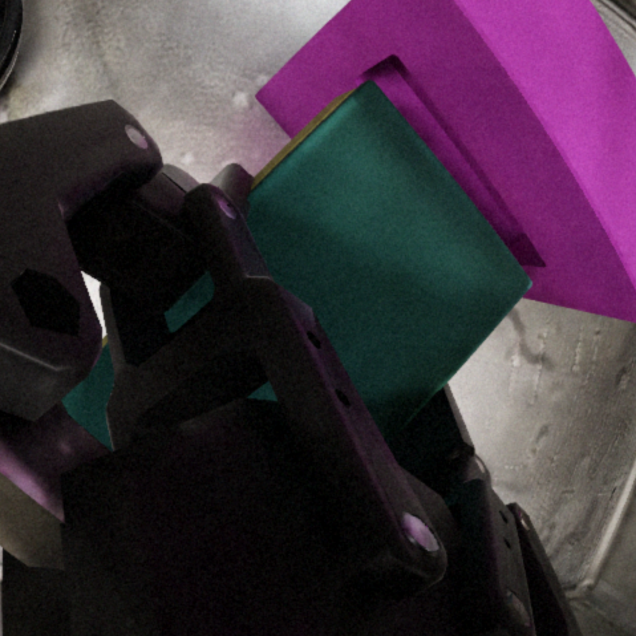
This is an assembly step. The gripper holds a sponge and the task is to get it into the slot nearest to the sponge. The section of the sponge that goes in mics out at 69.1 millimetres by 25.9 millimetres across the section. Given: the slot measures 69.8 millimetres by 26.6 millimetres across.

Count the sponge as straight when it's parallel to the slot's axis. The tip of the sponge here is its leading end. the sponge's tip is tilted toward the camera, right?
yes
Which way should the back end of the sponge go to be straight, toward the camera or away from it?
Toward the camera, by 6.0°.
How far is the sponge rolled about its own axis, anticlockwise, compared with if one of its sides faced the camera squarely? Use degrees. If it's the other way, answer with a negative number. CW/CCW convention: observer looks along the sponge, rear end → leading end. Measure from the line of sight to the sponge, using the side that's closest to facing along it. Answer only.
-21.3
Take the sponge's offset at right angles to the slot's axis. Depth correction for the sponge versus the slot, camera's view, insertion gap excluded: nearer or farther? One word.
farther
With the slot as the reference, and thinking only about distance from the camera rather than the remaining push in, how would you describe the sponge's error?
Closer to the camera than the target
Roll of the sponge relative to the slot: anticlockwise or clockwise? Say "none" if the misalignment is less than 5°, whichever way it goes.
none
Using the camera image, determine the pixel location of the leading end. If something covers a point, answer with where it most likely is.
[440, 185]
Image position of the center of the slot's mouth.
[452, 171]
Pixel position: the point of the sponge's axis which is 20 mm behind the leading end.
[388, 240]
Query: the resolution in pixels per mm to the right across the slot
3.8
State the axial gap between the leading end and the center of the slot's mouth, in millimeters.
6 mm
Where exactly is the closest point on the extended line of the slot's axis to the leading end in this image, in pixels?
[438, 186]
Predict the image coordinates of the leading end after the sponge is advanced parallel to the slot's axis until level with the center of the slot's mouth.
[454, 169]
